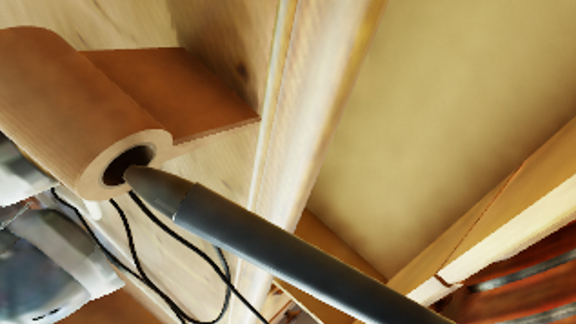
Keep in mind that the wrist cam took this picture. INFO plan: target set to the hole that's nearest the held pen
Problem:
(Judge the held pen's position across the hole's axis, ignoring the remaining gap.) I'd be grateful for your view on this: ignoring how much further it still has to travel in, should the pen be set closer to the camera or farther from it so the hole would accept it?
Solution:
farther

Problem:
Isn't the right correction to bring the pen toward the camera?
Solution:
No

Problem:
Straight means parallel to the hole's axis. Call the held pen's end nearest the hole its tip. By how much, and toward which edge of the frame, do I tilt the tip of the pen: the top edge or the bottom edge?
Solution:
14° toward the top edge

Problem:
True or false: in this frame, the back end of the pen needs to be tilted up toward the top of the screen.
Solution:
False

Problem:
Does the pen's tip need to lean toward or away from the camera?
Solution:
It needs to lean away from the camera.

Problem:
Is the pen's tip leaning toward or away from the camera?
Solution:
It's leaning toward the camera.
